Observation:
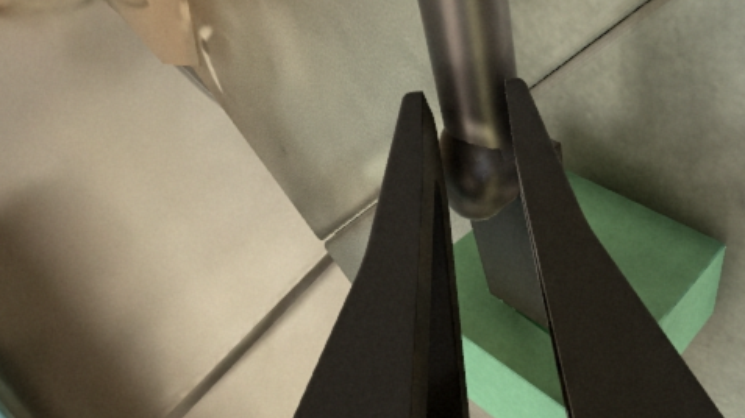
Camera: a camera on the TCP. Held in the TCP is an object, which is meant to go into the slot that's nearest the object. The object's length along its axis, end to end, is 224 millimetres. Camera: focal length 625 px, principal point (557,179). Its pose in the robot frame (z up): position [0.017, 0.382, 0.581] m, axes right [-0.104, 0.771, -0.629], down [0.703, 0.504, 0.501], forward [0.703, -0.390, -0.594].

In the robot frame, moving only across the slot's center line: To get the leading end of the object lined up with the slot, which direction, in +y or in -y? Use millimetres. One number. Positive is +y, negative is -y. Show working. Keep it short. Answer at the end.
Move right ≈ -0.1 mm, along [-0.12, 0.70, -0.70]
Move away from the camera ≈ 5.9 mm, along [0.12, -0.69, -0.71]
y: -0.1 × 0.7 + 5.9 × -0.69 = -4.1 mm
So: -4.1
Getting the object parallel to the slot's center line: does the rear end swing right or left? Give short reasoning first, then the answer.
Leading end at (532,318)
50 mm back along its center line: (506,168)
If it were straight, that would be at (519,168)
The difference has a component of 12.9 px left
At about 4.68 px/mm, that's 12.9 / 4.68 = 2.8 mm
Its rear end leans asin(2.8 / 50) = 3° that way, so its leading end points right
So: Right
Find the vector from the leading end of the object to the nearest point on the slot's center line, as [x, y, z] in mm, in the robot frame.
[0.7, -4.2, -4.1]
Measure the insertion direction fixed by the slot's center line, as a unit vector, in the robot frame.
[0.98, 0.17, 0.00]
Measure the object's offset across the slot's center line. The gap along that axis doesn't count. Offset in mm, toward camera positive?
5.9 mm
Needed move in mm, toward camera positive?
-5.9 mm
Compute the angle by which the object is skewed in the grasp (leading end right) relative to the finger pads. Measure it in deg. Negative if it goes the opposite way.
1
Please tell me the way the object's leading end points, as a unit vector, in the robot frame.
[0.98, 0.22, -0.03]
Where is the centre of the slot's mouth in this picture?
(531,314)
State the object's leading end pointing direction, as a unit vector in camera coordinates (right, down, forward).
[0.09, 0.78, 0.62]
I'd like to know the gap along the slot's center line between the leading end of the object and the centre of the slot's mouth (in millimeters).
5.6
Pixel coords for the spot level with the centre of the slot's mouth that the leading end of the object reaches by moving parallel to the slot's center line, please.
(533,331)
